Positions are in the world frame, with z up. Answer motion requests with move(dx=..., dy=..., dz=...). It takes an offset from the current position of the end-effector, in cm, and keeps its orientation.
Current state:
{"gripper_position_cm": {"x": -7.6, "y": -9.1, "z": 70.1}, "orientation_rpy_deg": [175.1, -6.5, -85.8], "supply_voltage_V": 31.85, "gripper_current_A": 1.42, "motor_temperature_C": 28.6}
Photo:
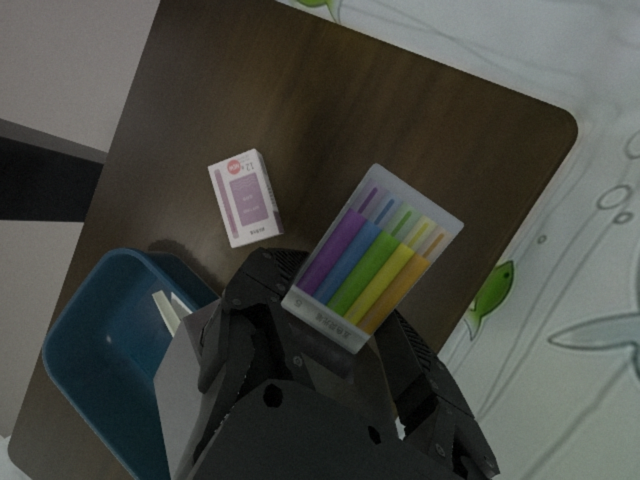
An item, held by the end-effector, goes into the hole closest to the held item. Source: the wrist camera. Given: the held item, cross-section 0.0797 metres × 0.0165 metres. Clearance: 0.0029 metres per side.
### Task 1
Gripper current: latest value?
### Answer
1.42 A
